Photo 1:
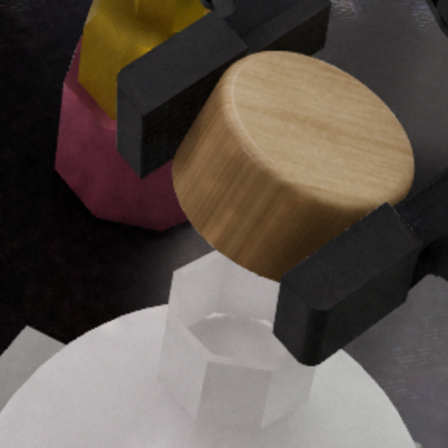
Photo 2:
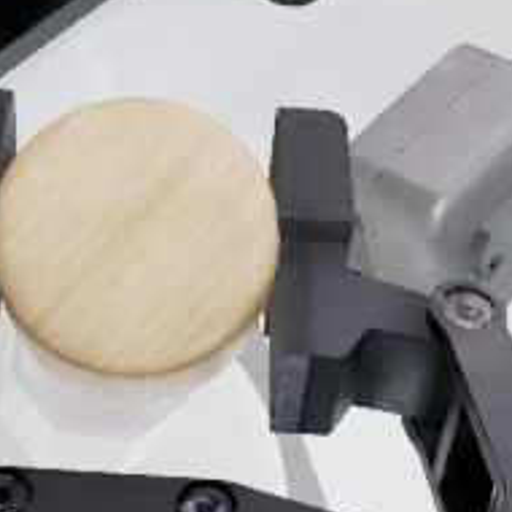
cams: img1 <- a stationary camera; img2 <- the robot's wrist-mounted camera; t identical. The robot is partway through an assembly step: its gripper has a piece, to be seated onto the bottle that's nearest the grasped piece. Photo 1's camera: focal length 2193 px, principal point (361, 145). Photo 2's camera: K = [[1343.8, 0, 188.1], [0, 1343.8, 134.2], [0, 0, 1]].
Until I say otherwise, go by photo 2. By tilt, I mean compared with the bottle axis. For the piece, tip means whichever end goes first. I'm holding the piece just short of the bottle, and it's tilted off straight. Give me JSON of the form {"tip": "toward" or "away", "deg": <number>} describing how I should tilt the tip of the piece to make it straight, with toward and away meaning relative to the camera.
{"tip": "toward", "deg": 17}
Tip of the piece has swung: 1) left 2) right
2
